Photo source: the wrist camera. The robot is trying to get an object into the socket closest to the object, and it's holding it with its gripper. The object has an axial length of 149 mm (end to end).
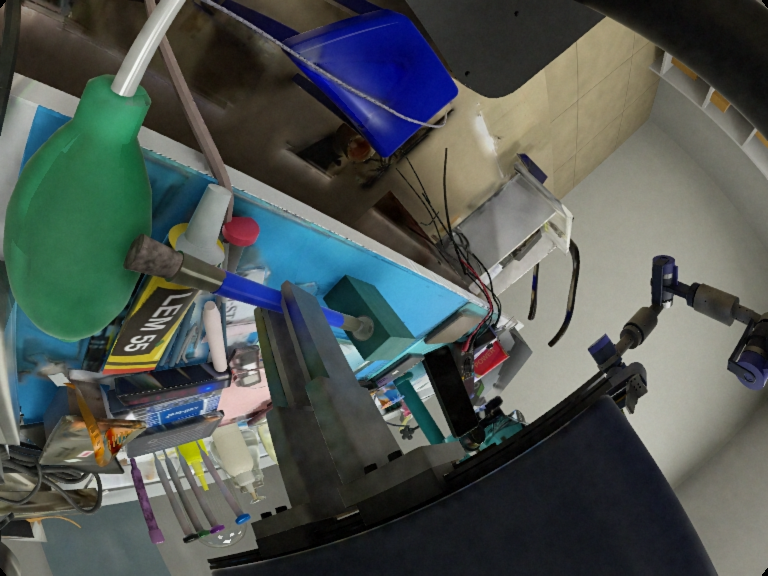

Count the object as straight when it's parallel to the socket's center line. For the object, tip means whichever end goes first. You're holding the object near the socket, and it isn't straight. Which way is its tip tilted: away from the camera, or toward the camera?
away
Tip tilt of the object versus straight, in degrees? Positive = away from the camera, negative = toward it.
+5°
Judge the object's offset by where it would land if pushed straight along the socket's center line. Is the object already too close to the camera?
No
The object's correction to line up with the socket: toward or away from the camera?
Toward
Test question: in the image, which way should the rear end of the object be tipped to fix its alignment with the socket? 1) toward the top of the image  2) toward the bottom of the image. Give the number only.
2
